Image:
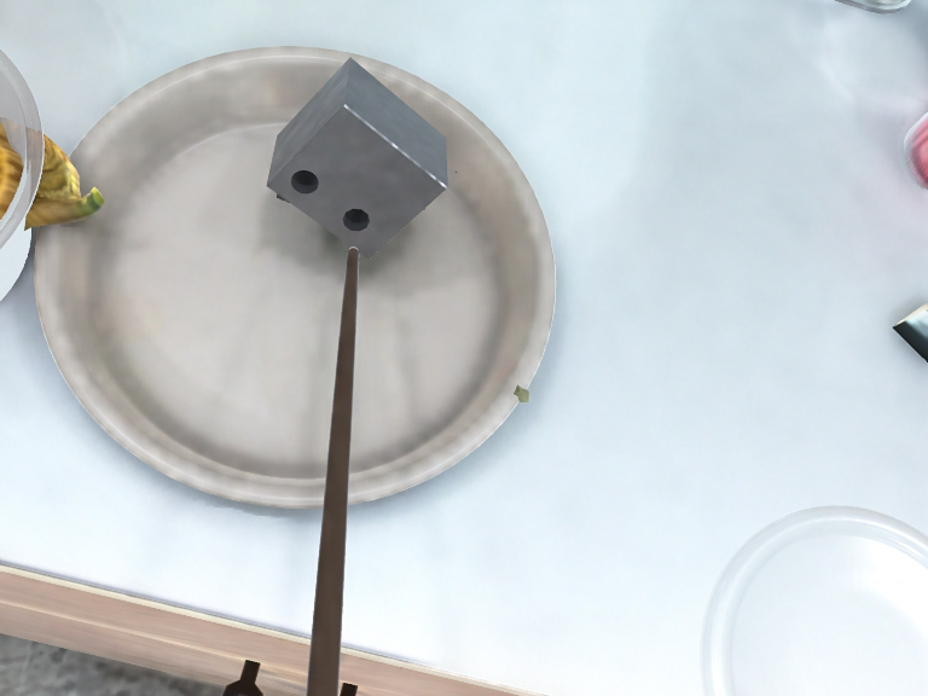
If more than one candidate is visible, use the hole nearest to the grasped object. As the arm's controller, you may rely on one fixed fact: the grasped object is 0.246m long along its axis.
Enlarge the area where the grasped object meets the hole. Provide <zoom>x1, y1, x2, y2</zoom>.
<zoom>280, 180, 440, 340</zoom>
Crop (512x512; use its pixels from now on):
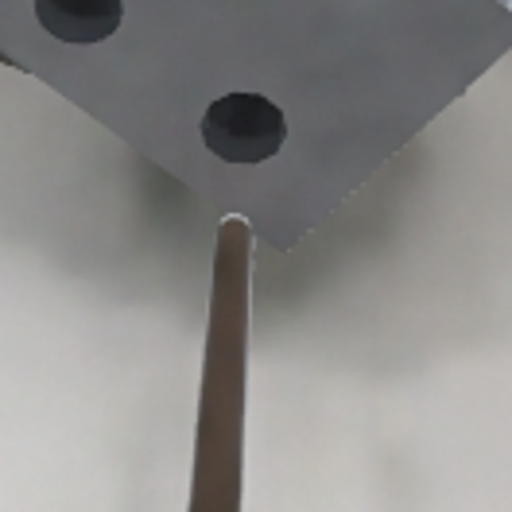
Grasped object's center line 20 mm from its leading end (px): (226, 350)
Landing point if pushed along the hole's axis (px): (244, 114)
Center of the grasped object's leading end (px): (234, 225)
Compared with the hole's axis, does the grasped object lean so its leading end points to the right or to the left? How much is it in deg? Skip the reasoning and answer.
Left, 1°
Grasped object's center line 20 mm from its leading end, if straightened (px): (224, 342)
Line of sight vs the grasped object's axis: 39°
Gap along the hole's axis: 20.7 mm
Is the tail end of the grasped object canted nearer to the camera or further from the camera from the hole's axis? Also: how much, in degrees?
Further, 3°
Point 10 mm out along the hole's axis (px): (239, 180)
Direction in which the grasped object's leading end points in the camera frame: [-0.04, -0.71, 0.71]
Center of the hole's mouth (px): (243, 128)
